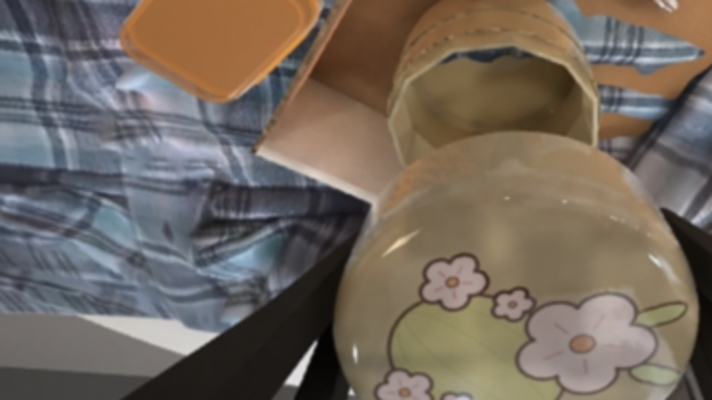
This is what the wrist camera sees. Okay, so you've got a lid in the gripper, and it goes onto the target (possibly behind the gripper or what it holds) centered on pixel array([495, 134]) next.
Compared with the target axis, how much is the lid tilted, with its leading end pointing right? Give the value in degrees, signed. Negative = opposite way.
0

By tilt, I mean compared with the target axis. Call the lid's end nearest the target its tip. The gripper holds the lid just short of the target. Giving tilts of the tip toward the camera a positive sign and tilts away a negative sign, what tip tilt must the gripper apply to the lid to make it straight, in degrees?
+12°

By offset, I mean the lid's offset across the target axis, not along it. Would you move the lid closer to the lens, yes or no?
Yes
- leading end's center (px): (513, 268)
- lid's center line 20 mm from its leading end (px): (519, 357)
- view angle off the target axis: 43 degrees
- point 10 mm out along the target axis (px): (496, 157)
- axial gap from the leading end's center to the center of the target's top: 41 mm
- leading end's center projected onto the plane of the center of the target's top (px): (505, 146)
